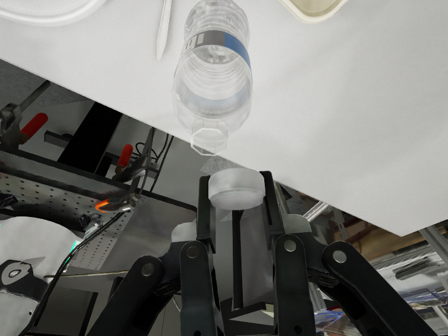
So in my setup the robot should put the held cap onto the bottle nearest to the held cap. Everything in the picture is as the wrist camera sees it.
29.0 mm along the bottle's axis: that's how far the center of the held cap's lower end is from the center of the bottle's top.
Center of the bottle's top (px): (209, 142)
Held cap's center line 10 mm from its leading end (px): (237, 197)
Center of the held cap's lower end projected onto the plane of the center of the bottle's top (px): (234, 143)

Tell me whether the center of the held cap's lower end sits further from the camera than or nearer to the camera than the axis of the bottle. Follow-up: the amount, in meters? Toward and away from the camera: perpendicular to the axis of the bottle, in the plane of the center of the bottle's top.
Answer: 0.000 m

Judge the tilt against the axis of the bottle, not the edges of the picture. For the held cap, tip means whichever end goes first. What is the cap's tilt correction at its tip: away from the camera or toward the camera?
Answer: The tip needs 12° away from the camera.
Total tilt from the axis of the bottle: 13°
